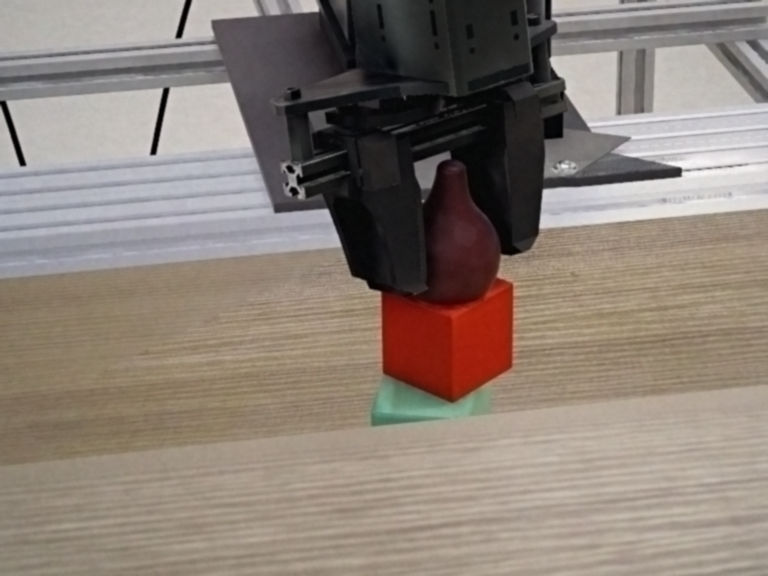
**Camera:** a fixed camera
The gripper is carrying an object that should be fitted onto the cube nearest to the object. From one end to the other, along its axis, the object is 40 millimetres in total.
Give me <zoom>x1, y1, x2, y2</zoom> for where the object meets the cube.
<zoom>360, 130, 600, 370</zoom>
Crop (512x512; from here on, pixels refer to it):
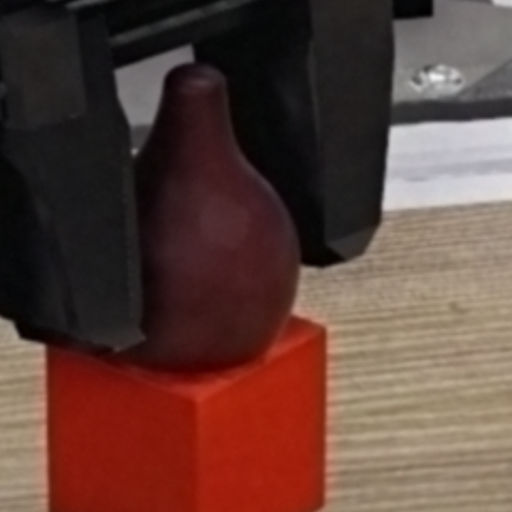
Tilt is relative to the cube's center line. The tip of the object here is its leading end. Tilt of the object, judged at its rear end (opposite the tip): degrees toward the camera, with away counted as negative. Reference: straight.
4°
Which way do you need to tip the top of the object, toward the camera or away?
away
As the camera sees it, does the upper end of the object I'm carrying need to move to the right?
No
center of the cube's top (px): x=184, y=332
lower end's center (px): x=180, y=323
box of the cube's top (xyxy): [37, 269, 330, 398]
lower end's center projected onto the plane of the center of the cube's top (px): x=180, y=333
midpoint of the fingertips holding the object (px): x=186, y=304
